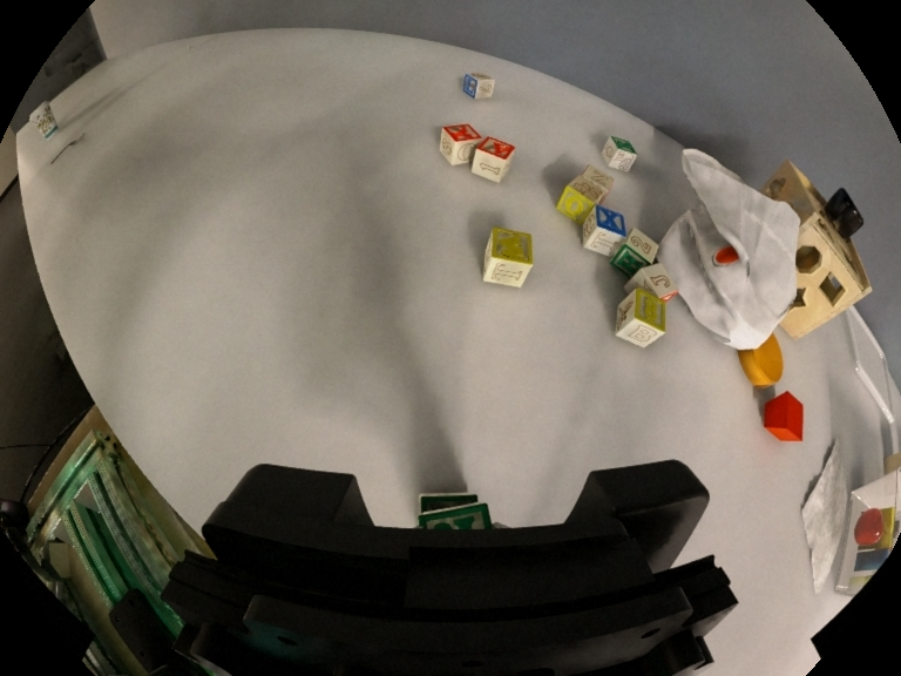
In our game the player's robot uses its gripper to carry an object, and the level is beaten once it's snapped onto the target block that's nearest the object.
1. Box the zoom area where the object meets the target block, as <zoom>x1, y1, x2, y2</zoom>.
<zoom>400, 460, 530, 590</zoom>
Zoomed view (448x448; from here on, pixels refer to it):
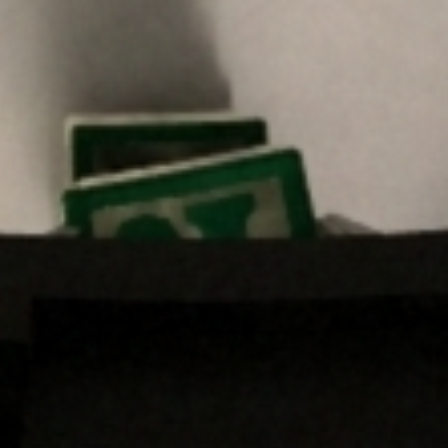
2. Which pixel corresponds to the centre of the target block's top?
(173, 217)
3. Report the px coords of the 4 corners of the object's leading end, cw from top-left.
(78, 179), (282, 141), (323, 330), (116, 369)
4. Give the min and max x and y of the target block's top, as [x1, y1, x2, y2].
[69, 116, 277, 316]
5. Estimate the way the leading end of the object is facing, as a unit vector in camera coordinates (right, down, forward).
[0.01, 0.45, 0.89]
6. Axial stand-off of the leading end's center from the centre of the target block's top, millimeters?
Hard to tell when looking along the axis: roughly 0 to 9 mm. A look from the side would settle it.
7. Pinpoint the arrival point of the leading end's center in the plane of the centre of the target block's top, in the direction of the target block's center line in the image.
(197, 254)
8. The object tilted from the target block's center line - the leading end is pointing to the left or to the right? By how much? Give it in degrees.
Unclear from this view: somewhere between 3° right and 32° right. A closer look or another angle would help.
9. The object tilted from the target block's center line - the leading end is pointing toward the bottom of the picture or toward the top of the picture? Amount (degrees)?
Hard to tell from this view: probably between 2° up and 26° down. A closer look or another angle would help.
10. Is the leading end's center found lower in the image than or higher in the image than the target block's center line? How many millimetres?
6 mm lower
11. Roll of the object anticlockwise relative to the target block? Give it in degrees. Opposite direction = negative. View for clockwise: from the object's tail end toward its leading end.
9
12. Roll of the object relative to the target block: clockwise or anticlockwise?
Anticlockwise
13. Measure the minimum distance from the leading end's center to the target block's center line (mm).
7
